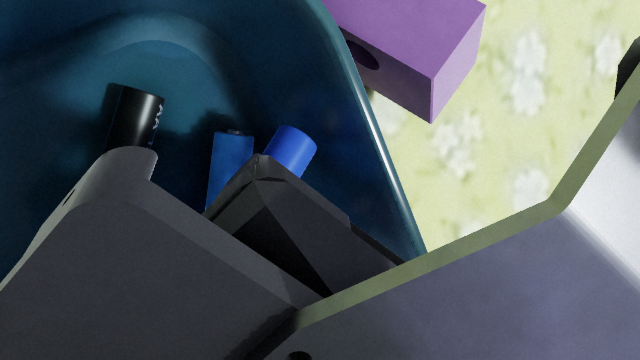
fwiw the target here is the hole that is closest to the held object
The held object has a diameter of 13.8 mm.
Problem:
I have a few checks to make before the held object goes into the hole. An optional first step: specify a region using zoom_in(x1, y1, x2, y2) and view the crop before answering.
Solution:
zoom_in(220, 0, 440, 220)
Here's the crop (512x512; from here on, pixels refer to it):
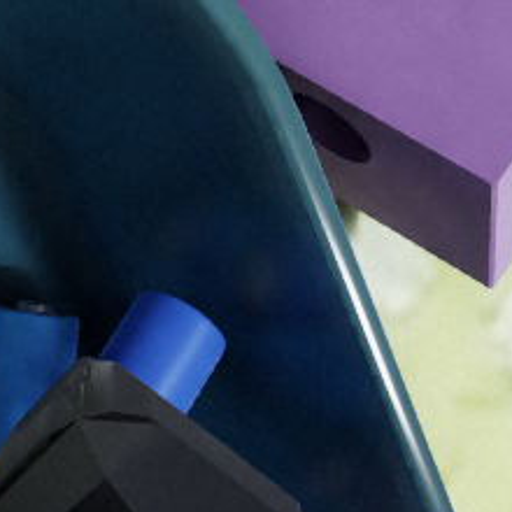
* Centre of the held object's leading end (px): [188, 311]
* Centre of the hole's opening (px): [327, 128]
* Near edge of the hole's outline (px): [338, 113]
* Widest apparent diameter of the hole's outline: 107 px
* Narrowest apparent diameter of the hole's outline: 35 px
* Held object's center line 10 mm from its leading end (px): [151, 371]
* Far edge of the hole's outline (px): [317, 142]
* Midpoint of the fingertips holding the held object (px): [107, 431]
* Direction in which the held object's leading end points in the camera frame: [0.48, -0.82, 0.30]
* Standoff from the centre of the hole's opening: 33.0 mm
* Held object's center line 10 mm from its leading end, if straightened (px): [144, 370]
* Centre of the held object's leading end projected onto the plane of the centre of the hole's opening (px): [328, 123]
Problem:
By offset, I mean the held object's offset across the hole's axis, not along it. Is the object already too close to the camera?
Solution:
Yes
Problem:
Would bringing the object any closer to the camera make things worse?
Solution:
Yes
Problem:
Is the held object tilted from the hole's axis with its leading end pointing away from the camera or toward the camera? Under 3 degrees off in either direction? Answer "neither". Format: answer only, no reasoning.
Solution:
Away
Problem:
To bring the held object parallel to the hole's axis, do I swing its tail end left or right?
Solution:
Left
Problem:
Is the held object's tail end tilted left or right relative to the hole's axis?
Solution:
Right
